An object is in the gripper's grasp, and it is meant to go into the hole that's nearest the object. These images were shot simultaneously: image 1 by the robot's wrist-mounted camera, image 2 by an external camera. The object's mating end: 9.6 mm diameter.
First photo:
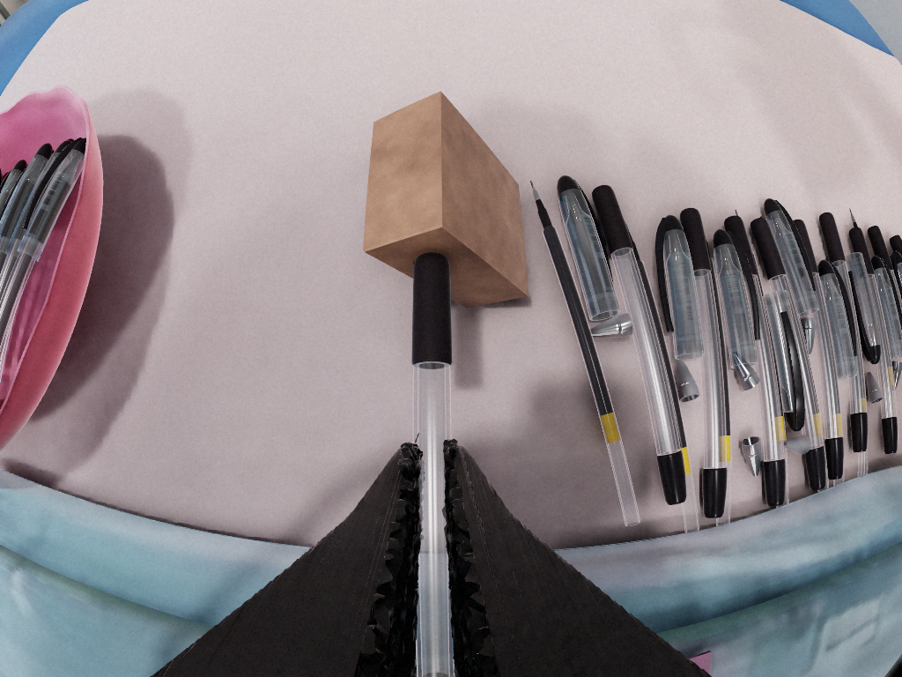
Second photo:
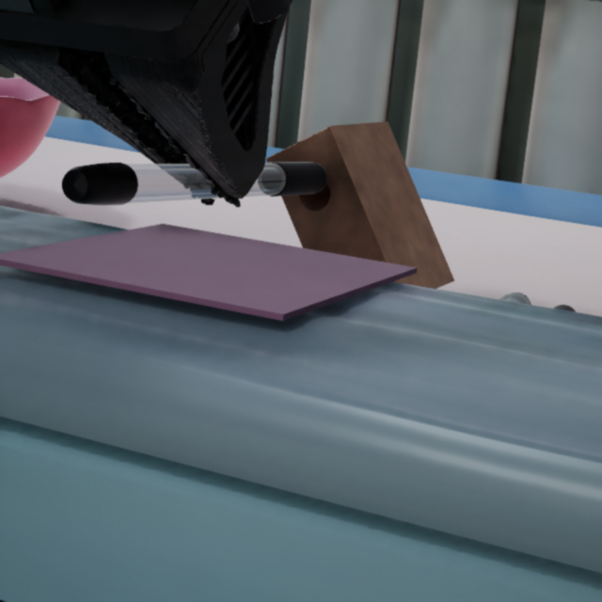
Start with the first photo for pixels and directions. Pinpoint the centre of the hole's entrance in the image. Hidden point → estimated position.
(431, 263)
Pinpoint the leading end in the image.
(431, 259)
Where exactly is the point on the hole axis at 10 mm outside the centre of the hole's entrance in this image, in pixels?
(432, 297)
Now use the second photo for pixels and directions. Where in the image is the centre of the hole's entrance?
(314, 193)
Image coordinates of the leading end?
(315, 177)
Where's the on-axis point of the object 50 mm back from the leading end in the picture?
(235, 180)
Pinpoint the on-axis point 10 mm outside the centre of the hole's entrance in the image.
(300, 196)
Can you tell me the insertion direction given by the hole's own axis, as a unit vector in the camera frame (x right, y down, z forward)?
[0.43, -0.14, 0.89]
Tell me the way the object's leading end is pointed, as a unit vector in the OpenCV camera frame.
[0.43, -0.09, 0.90]
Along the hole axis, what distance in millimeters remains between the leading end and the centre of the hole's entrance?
1 mm
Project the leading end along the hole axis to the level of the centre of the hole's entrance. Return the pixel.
(316, 177)
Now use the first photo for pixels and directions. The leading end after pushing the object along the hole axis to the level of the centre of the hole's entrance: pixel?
(431, 255)
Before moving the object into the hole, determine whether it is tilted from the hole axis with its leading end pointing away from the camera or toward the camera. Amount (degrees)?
away, 3.0 degrees
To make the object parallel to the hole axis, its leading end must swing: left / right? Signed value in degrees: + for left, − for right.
0.4
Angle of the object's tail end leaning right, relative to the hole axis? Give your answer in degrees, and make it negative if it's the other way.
-0.4
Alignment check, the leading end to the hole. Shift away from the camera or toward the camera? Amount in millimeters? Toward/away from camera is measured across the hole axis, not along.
away, 5 mm
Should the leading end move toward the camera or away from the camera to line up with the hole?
away
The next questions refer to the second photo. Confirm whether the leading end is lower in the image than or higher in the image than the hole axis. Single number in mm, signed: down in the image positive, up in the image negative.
-5
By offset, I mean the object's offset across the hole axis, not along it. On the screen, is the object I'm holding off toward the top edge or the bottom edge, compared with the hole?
top
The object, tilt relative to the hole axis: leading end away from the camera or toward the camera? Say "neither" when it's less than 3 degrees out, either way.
neither
